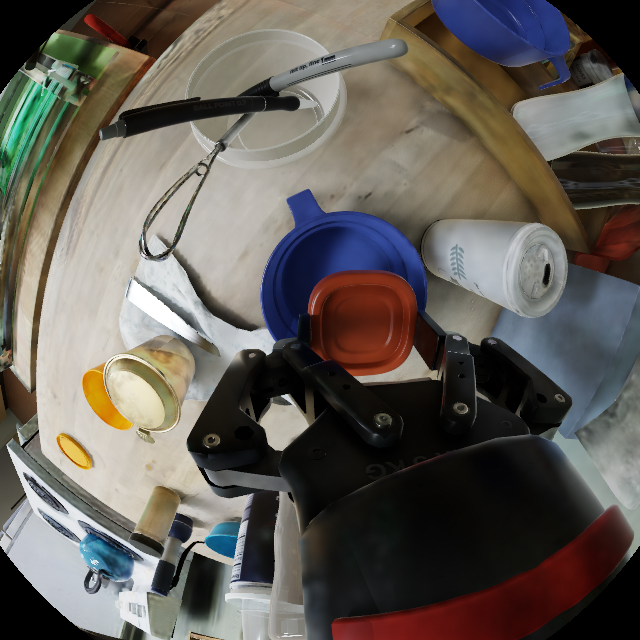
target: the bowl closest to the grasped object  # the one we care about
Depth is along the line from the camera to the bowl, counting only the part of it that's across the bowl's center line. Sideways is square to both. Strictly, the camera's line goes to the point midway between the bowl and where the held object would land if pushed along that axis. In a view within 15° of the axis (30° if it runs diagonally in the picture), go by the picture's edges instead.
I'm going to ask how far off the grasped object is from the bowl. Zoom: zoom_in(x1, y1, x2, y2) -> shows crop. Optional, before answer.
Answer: zoom_in(210, 150, 510, 450)
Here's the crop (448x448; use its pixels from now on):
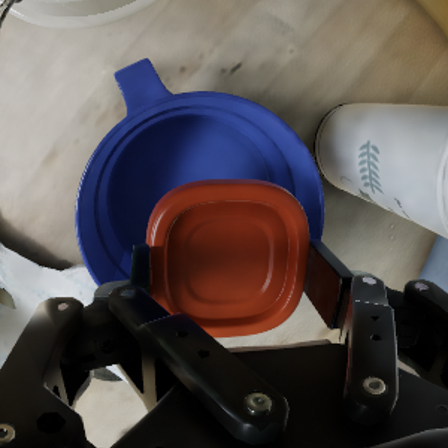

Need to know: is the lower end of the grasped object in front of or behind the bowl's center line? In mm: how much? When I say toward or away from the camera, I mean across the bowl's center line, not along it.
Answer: behind, 17.9 mm

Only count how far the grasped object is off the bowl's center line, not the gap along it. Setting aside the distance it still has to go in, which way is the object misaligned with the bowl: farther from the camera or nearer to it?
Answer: Farther

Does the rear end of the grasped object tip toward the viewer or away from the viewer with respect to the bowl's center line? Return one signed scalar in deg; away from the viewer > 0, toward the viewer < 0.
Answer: 0

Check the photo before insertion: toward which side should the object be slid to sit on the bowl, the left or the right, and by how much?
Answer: The left, 1.7 mm

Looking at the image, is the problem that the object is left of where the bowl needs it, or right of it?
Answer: It's right of it.

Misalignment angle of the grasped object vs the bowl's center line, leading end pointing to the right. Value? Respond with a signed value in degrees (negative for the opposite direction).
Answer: -1

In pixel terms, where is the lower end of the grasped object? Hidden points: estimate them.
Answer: (227, 259)

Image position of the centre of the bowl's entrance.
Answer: (204, 223)

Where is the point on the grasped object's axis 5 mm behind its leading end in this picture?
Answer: (229, 263)

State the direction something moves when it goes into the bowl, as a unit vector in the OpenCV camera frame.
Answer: [-0.03, -0.34, 0.94]

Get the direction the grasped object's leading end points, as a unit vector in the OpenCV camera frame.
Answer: [-0.04, -0.33, 0.94]

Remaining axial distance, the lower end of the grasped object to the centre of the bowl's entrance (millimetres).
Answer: 2.0 mm

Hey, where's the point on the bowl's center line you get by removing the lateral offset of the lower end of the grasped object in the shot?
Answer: (205, 224)

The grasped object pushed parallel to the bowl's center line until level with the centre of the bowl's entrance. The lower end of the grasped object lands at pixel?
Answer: (226, 257)
